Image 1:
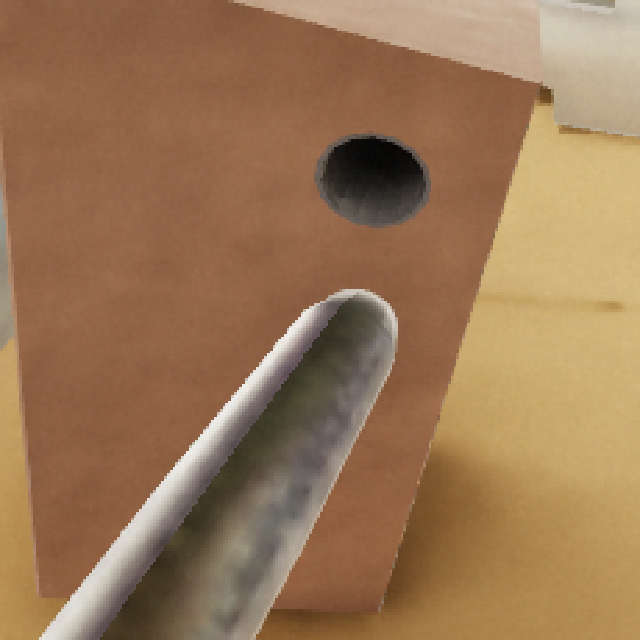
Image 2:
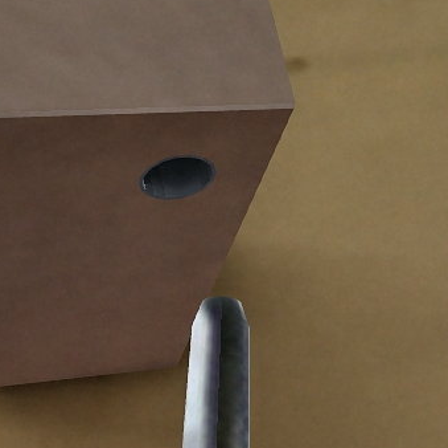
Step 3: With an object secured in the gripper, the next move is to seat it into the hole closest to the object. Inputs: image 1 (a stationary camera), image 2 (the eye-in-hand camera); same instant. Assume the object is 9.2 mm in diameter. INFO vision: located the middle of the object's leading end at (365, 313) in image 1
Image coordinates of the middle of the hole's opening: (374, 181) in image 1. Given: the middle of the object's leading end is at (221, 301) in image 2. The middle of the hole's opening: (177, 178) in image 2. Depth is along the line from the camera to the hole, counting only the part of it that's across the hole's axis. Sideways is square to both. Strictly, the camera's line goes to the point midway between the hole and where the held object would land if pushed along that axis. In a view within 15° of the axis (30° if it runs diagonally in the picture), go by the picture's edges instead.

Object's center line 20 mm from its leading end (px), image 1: (229, 521)
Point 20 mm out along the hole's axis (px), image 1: (334, 302)
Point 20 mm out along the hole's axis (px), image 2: (202, 296)
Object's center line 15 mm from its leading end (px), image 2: (218, 398)
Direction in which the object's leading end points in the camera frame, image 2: [0.03, -0.96, 0.29]
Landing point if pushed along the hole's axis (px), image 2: (194, 175)
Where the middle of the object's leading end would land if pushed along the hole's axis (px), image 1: (399, 184)
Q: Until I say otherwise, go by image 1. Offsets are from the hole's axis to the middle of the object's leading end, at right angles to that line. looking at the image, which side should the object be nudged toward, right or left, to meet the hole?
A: left
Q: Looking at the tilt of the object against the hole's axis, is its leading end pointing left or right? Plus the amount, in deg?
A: Right, 13°
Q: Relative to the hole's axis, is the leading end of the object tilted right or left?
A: Right
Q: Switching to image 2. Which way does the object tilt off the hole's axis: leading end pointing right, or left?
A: Right
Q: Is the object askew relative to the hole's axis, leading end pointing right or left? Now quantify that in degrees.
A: Right, 13°
